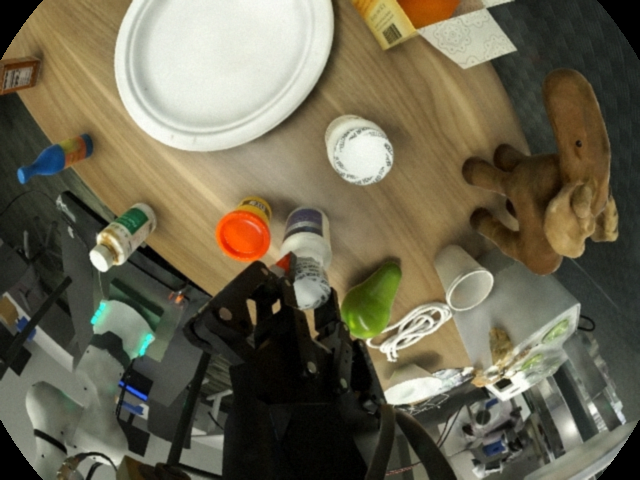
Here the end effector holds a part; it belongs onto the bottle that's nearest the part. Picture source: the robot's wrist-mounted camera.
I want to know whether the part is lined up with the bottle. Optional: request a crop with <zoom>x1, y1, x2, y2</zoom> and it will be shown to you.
<zoom>240, 240, 340, 340</zoom>
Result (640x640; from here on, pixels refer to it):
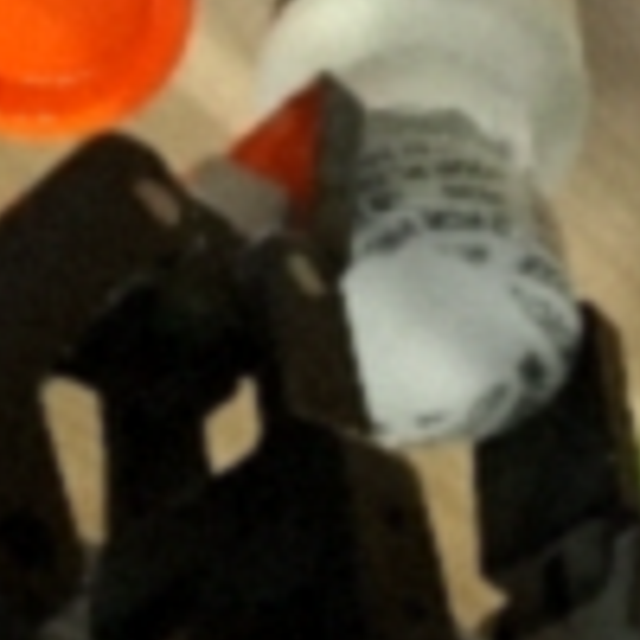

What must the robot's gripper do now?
Move the part 5.0 mm toward the viewer. Then push it straight on.
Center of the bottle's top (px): [415, 205]
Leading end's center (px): [414, 247]
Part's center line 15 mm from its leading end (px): [410, 326]
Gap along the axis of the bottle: 2.5 mm
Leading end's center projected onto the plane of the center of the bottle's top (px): [414, 235]
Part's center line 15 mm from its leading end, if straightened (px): [410, 327]
